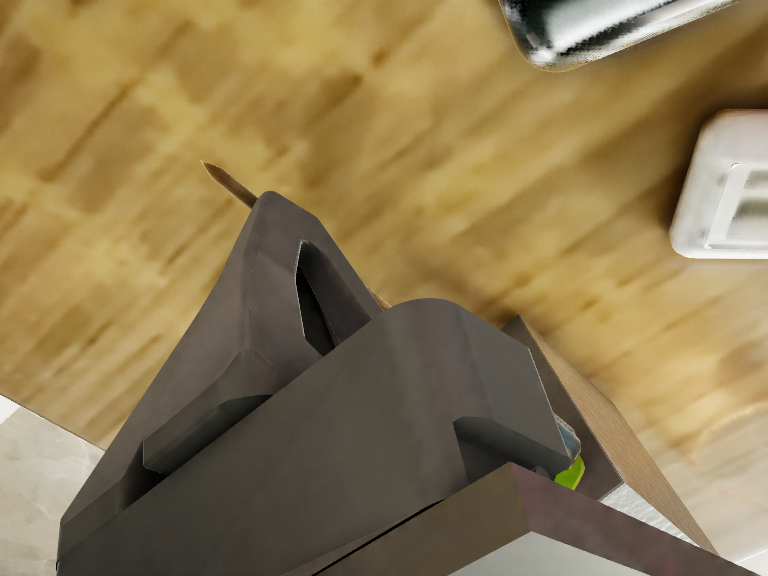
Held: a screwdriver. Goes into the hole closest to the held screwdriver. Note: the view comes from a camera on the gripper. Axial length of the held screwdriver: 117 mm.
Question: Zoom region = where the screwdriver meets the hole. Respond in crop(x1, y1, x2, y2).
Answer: crop(480, 340, 650, 510)
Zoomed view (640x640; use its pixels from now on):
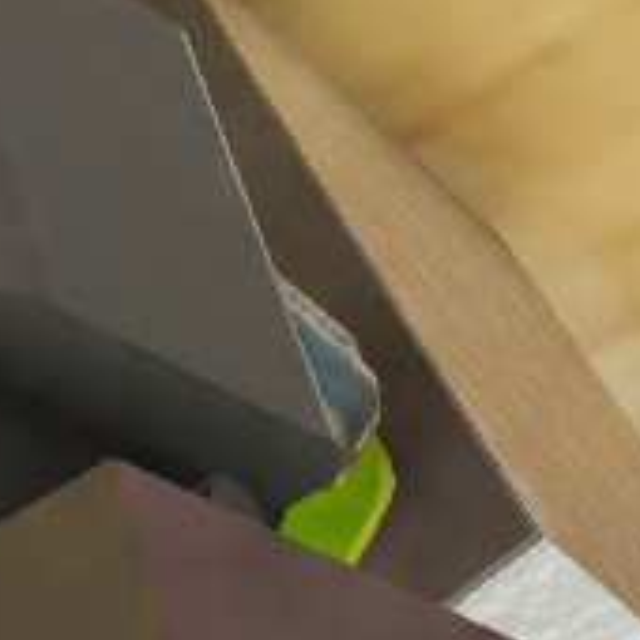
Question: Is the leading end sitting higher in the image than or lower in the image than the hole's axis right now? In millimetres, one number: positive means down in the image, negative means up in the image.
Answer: -6.7
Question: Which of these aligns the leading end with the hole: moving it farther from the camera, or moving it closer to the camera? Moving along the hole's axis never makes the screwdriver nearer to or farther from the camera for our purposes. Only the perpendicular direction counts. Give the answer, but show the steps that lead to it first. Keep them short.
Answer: Leading end at (322, 438), hole at (257, 512)
Gap along the axis ≈ 0.6 mm
Pushed straight in, it lands at (327, 442)
Its miss has a component of 10.9 px closer to the camera
Scale that way ≈ 11.04 px/mm
Offset = 10.9 / 11.04 = 1.0 mm
Answer: farther
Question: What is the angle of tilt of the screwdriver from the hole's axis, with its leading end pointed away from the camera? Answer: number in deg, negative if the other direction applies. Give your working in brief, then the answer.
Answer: Leading end at (322, 438)
10 mm back along its center line: (231, 364)
If it were straight, that would be at (238, 368)
The difference has a component of 8.3 px farther from the camera
At about 10.81 px/mm, that's 8.3 / 10.81 = 0.8 mm
Its back end leans asin(0.8 / 10) = 5° that way, so its leading end points closer to the camera
Answer: -5
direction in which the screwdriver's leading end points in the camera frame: [0.71, 0.58, 0.41]
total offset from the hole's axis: 6.8 mm
